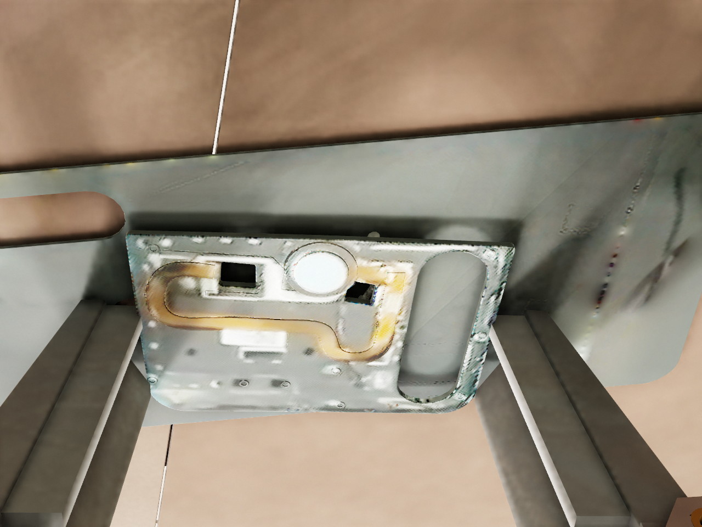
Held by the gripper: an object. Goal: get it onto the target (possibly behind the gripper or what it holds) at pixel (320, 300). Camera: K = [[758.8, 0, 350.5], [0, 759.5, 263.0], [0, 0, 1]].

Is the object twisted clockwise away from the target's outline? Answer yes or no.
Yes

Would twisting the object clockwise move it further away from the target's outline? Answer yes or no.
Yes

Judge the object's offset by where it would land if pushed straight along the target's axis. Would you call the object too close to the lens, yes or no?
No

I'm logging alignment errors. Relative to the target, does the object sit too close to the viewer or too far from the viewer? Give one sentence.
It sits too far from the viewer.
